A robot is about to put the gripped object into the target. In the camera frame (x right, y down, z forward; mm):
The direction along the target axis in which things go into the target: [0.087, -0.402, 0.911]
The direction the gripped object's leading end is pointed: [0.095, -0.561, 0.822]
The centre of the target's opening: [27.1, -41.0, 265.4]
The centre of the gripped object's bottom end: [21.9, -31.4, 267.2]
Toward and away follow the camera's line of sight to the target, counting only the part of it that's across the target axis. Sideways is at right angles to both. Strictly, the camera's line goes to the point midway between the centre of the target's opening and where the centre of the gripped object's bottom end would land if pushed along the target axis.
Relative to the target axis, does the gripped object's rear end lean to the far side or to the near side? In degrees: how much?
10° to the far side
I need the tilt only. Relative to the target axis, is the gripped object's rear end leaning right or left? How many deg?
1° left
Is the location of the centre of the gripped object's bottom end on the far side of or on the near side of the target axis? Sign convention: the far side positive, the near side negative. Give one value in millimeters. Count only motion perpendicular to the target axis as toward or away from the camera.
9.4
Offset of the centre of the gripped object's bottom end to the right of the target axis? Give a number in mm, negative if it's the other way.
-5.2
